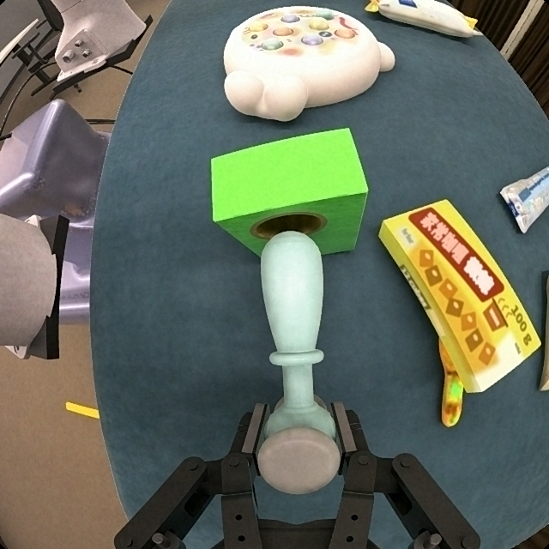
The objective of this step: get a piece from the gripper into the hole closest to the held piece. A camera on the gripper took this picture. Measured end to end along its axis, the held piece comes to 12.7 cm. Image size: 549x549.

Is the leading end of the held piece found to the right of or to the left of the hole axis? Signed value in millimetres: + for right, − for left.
0
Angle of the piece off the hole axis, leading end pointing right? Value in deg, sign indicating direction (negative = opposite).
4
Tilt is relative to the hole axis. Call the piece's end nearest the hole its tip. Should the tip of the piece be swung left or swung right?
It should be swung left.
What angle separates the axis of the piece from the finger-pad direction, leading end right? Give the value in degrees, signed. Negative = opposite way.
-1
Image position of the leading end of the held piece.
(289, 232)
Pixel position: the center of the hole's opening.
(288, 227)
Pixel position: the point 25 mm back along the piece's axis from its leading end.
(292, 277)
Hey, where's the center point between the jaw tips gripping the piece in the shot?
(299, 420)
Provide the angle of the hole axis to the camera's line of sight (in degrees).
70
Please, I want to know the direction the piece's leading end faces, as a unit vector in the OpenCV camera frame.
[-0.05, -0.98, 0.20]
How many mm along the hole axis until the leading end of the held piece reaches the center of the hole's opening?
3 mm
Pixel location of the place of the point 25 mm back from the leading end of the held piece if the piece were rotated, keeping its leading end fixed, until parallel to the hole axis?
(295, 277)
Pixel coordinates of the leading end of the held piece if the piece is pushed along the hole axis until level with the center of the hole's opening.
(288, 227)
